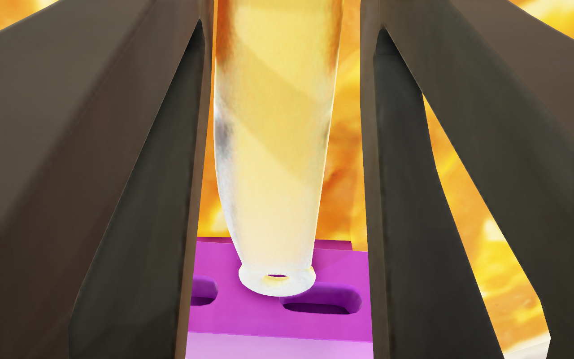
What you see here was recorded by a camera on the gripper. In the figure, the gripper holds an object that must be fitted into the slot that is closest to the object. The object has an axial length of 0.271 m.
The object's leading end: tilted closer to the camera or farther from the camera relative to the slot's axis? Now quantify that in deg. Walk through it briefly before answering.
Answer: If it were straight, the object would be seen about 17° from end-on
It's seen about 26° from end-on
Its tail end leans 26 - 17 = 9° farther from the camera, so its leading end points closer to the camera
=> Closer, 9 deg

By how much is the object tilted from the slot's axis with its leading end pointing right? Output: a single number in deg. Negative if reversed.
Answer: 2

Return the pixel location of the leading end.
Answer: (276, 292)

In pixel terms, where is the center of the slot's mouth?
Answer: (320, 297)

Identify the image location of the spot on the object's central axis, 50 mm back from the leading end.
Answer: (278, 191)

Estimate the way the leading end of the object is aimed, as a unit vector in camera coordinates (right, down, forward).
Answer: [-0.02, 0.63, 0.77]

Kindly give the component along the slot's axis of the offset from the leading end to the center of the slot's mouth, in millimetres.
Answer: 3.2 mm

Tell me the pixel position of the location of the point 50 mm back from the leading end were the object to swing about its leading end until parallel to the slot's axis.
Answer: (281, 220)

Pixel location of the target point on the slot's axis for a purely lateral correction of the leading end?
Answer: (322, 294)

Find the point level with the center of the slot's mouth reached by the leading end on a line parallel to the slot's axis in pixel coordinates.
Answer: (276, 295)
